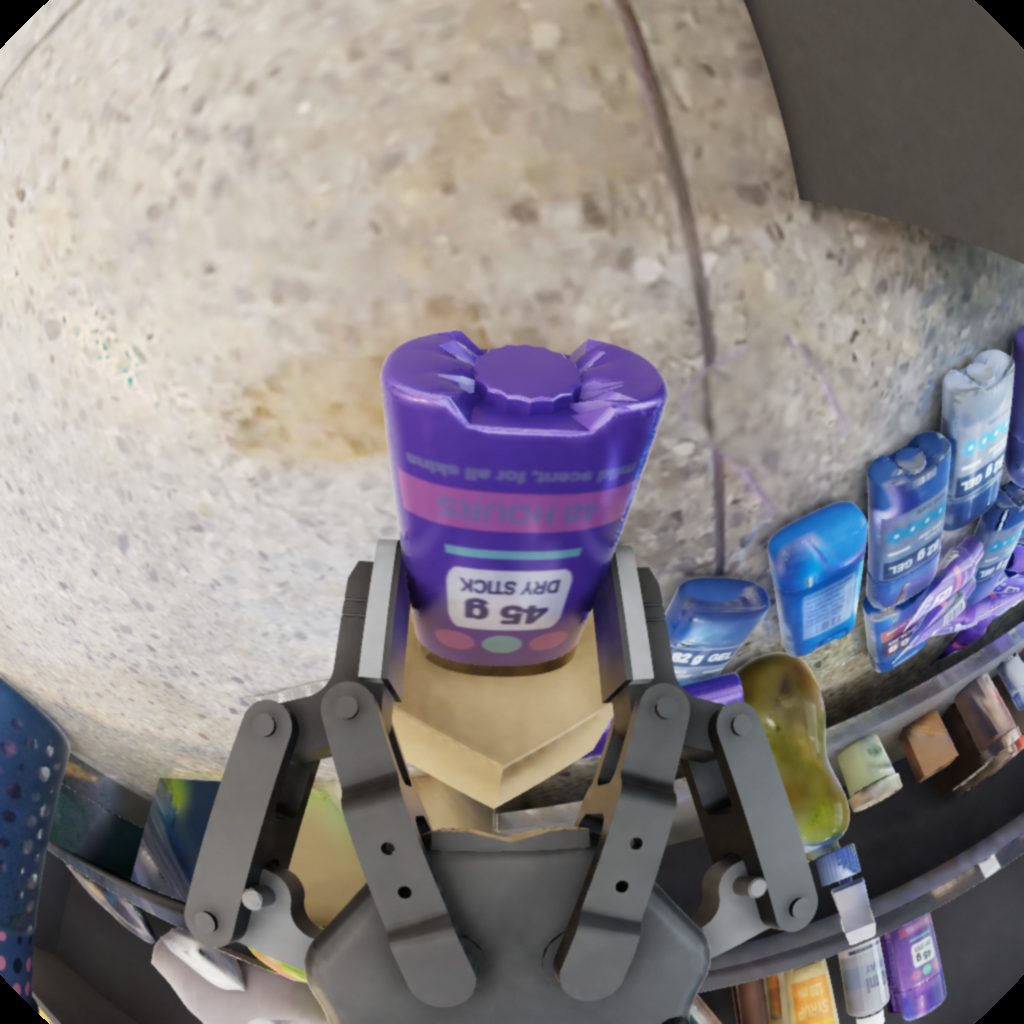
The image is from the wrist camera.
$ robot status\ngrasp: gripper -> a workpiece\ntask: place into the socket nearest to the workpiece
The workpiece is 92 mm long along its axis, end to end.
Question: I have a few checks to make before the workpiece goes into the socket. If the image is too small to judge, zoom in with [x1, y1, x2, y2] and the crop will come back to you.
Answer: [130, 210, 720, 800]
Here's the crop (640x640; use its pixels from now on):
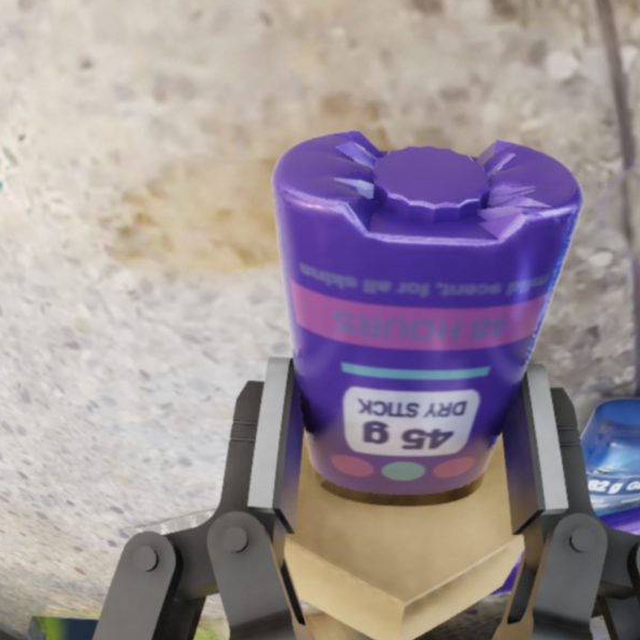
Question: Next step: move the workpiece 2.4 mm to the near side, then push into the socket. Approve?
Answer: Not yet. That move goes the wrong way. Swing the workpiece's back end 9 degrees to the far side, pivoting on its leading end. Shift the workpiece 2.4 mm to the far side. Then guide it straight in.
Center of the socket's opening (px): (399, 466)
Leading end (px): (399, 450)
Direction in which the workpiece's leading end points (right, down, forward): [-0.08, 0.67, 0.74]
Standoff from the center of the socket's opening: 11.0 mm
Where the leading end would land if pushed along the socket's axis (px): (397, 472)
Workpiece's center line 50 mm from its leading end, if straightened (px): (416, 313)
